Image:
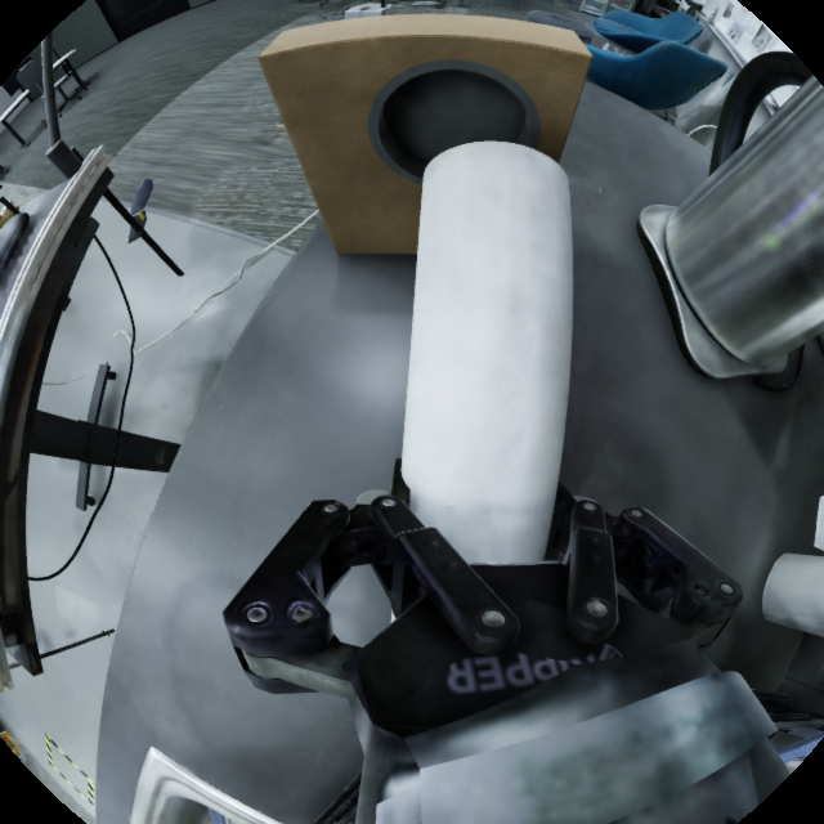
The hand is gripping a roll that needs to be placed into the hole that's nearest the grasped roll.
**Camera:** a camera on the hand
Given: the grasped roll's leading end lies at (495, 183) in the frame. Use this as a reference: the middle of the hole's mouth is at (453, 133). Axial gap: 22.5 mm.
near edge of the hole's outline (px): (446, 69)
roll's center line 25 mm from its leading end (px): (495, 231)
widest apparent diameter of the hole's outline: 152 px
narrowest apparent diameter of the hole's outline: 115 px
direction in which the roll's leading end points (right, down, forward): [0.07, -0.99, -0.08]
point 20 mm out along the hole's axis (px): (453, 157)
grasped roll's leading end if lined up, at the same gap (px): (453, 161)
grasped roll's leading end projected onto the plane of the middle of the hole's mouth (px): (493, 154)
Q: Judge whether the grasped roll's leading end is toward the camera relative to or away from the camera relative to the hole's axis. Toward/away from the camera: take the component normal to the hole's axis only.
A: away
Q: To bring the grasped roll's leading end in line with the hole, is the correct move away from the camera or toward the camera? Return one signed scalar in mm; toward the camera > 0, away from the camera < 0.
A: 13.4
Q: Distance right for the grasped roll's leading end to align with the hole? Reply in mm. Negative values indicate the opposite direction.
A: -18.0
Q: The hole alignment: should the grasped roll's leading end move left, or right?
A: left
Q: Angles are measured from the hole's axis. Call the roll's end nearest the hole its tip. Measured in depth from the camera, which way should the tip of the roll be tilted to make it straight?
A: Away from the camera
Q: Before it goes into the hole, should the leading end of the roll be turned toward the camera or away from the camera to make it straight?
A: away
